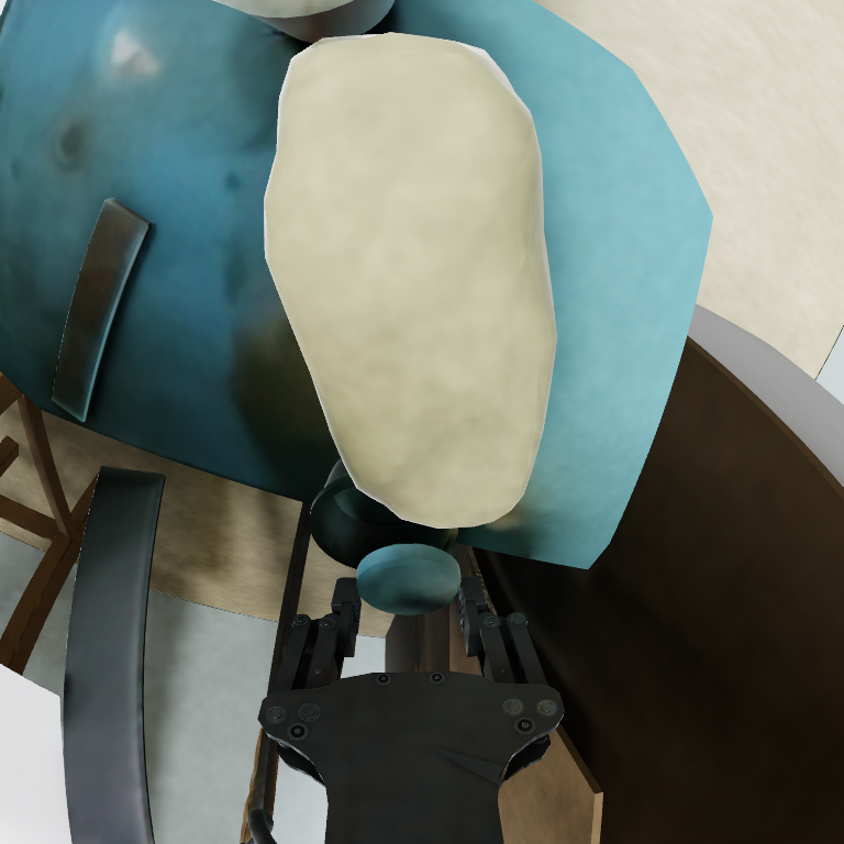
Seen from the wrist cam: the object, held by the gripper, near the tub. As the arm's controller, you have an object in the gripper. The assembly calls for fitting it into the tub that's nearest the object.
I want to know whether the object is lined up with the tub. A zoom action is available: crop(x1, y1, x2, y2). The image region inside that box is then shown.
crop(250, 370, 550, 670)
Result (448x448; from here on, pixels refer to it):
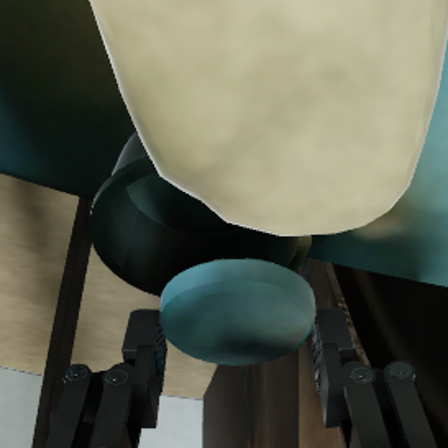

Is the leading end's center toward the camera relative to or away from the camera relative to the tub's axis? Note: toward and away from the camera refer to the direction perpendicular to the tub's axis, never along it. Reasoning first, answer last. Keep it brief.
Leading end at (237, 299), tub at (200, 239)
Gap along the axis ≈ 26.7 mm
Pushed straight in, it lands at (236, 231)
Its miss has a component of 9.2 px toward the camera
Scale that way ≈ 2.04 px/mm
Offset = 9.2 / 2.04 = 4.5 mm
Answer: toward

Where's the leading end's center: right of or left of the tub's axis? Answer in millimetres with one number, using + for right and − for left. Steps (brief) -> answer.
Leading end at (237, 299), tub at (200, 239)
Gap along the axis ≈ 26.7 mm
Pushed straight in, it lands at (236, 231)
Its miss has a component of 36.4 px right
Scale that way ≈ 3.15 px/mm
Offset = 36.4 / 3.15 = 11.6 mm
Answer: +11.6

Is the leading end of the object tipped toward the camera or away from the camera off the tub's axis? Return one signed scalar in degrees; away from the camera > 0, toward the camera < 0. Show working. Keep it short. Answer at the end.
If it were straight, the object would be seen about 55° from end-on
It's seen about 56° from end-on
Its back end leans 56 - 55 = 1° away from the camera, so its leading end points toward the camera
Answer: -1

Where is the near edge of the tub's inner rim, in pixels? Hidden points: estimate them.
(198, 167)

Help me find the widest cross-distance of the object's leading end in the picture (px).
149

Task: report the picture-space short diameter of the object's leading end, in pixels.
83

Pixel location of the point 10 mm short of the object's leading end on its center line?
(238, 328)

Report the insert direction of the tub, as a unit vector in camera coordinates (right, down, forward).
[-0.04, -0.57, 0.82]
